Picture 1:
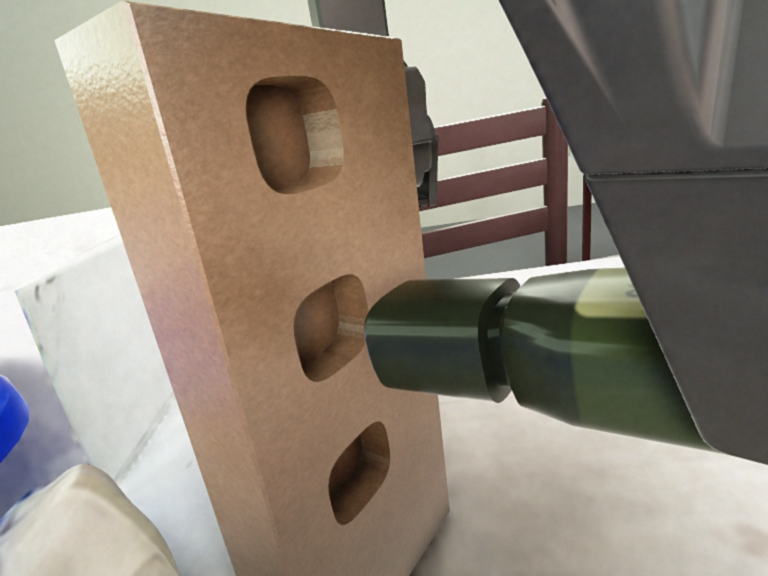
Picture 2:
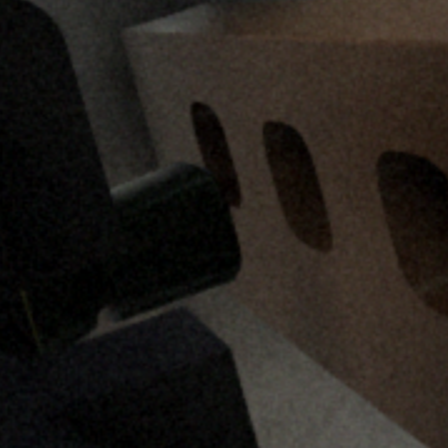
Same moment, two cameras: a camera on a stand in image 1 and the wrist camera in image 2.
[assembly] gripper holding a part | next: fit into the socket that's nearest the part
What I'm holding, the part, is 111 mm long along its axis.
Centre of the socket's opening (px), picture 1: [335, 326]
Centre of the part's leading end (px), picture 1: [396, 331]
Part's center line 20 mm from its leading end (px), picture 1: [482, 336]
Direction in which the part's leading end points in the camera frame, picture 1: [-0.78, 0.01, 0.63]
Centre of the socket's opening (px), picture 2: [296, 185]
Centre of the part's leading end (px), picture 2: [212, 218]
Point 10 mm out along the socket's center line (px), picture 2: [247, 203]
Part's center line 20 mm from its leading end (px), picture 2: [114, 255]
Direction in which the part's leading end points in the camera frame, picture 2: [0.91, -0.31, 0.26]
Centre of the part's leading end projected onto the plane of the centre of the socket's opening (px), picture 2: [300, 186]
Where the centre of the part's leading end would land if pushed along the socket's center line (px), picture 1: [334, 320]

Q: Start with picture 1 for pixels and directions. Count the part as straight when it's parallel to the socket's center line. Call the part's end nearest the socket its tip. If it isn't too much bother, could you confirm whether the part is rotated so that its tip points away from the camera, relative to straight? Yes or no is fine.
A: Yes

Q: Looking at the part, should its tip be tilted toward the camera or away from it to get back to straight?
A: toward

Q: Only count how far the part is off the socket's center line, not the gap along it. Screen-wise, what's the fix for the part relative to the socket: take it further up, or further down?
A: Take it further down on the screen.

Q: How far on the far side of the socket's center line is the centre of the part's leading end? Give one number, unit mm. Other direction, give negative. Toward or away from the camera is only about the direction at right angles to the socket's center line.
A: -1

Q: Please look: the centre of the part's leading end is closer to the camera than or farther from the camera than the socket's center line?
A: Closer
